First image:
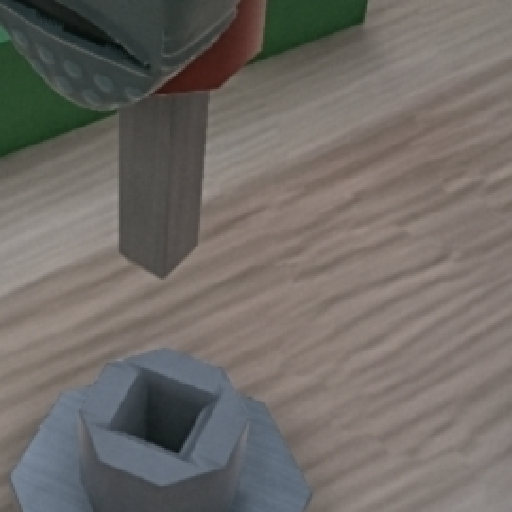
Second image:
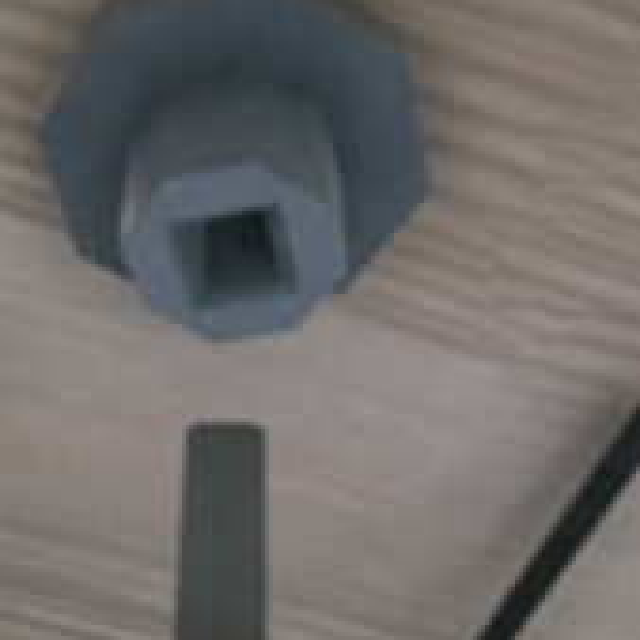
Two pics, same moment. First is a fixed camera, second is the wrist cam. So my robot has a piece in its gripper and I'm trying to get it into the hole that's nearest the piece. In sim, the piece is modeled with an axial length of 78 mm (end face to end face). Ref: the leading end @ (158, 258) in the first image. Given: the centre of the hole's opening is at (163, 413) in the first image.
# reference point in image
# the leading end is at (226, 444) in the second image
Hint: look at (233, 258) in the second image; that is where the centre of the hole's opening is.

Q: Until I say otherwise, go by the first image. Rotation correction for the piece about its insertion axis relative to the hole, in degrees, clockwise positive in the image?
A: -12.1

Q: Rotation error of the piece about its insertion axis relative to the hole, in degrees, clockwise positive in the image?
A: +12.1

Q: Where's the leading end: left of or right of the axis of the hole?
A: left

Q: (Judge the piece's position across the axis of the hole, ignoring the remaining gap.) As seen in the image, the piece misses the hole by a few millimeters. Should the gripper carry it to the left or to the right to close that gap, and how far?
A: To the right, 2 mm

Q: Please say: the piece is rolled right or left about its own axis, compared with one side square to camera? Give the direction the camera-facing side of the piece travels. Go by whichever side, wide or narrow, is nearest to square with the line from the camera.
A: left

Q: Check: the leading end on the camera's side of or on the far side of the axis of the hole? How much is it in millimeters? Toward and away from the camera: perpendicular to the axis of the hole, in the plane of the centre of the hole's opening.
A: 1 mm to the far side

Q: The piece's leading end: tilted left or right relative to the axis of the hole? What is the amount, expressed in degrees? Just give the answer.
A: 0.5° right
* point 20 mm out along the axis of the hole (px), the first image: (169, 329)
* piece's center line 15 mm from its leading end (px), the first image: (161, 173)
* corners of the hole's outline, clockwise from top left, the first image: (143, 370), (216, 398), (184, 458), (110, 428)
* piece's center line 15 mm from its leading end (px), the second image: (223, 558)
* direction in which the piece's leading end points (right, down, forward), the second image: [0.02, -0.63, 0.78]
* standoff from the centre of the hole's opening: 33 mm
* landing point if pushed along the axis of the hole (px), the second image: (229, 243)
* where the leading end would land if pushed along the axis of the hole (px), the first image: (150, 407)
